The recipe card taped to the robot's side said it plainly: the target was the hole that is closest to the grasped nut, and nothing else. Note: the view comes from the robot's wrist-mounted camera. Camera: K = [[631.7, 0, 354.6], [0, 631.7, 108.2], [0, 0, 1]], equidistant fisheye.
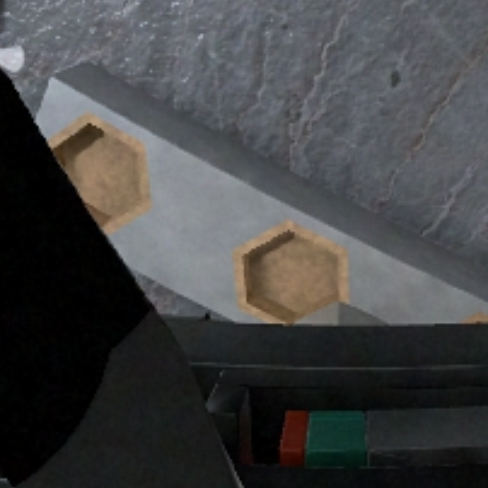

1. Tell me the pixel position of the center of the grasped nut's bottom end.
(340, 351)
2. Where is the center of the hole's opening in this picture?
(291, 280)
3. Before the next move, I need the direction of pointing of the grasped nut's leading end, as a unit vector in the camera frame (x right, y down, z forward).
[-0.01, -0.18, 0.98]
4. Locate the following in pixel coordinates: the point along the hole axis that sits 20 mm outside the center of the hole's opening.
(284, 319)
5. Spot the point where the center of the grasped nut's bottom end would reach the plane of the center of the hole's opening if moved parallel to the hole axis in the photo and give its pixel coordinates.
(342, 287)
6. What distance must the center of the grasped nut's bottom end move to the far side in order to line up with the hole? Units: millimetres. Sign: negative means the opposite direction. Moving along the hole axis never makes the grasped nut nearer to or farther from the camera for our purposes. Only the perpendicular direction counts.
-1
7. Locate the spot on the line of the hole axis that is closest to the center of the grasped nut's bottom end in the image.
(279, 342)
